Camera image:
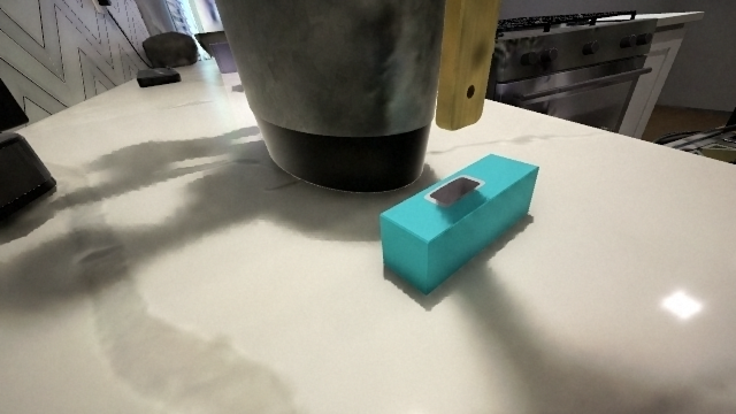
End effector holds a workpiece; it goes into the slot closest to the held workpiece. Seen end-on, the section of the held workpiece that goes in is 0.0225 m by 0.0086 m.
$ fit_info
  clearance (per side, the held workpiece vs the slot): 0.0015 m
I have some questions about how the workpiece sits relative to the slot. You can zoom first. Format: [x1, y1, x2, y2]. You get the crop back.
[390, 40, 650, 300]
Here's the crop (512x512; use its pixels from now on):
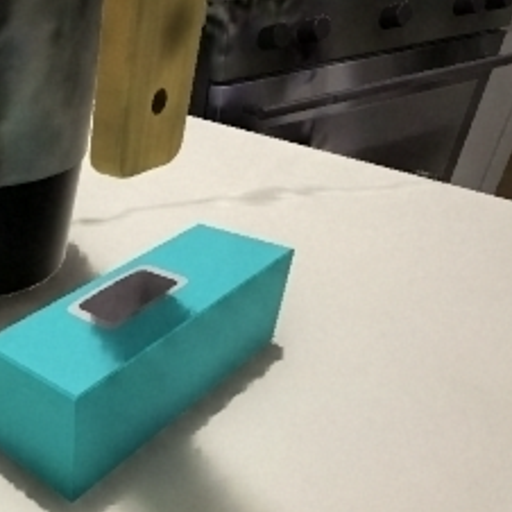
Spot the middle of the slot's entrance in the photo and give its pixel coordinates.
(127, 293)
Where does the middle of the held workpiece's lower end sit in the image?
(132, 169)
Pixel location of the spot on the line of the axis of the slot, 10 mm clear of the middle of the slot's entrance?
(130, 255)
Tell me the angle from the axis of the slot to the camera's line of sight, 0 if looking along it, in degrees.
61°
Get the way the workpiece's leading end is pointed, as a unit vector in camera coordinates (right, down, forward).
[0.04, 0.85, 0.52]
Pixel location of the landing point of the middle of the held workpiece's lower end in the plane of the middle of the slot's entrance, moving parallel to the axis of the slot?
(123, 291)
